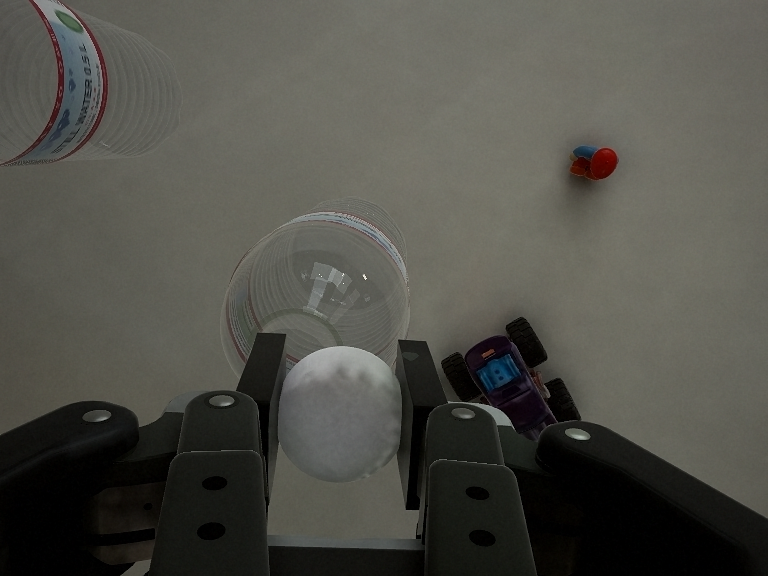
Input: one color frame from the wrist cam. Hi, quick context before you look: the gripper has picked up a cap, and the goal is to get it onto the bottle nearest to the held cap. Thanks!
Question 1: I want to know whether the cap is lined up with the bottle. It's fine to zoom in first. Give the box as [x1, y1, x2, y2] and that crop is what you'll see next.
[170, 220, 500, 550]
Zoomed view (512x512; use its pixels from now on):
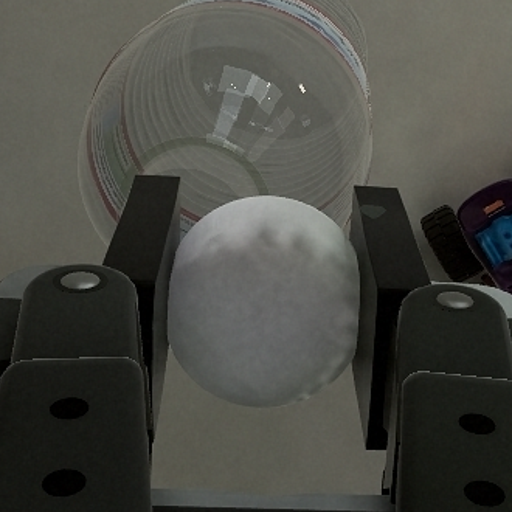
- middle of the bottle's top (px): (184, 232)
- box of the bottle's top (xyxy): [117, 168, 251, 295]
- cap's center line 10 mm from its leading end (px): (265, 316)
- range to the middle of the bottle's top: 17.3 cm
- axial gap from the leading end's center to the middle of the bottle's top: 22 mm

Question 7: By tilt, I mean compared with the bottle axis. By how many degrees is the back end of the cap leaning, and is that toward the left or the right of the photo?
4.4°, toward the right.

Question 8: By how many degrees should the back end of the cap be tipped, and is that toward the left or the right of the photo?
4.4°, toward the left.
